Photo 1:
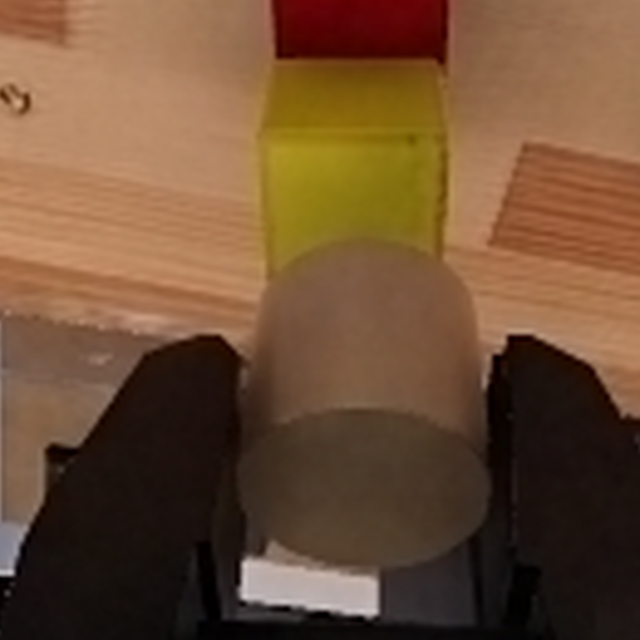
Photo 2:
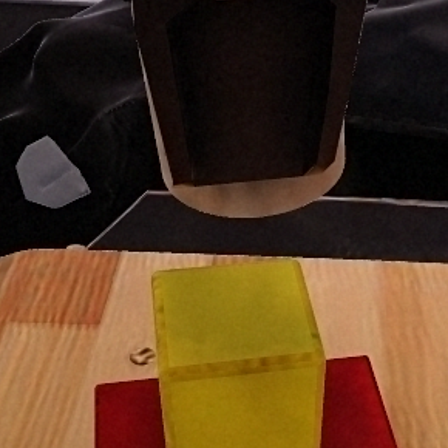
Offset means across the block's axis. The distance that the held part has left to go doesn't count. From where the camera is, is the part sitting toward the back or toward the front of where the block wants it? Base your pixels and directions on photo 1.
front

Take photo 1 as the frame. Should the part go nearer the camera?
No

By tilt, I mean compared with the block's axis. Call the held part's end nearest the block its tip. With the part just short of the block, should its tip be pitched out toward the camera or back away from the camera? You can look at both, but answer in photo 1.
Back away from the camera

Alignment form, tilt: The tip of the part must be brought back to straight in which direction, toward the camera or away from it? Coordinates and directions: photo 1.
The tip must be brought back 4° away from the camera.

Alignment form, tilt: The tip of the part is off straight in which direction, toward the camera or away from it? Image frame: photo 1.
The tip is off straight by 4° toward the camera.

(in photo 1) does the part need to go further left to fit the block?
yes

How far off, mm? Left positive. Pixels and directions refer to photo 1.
-2.1 mm
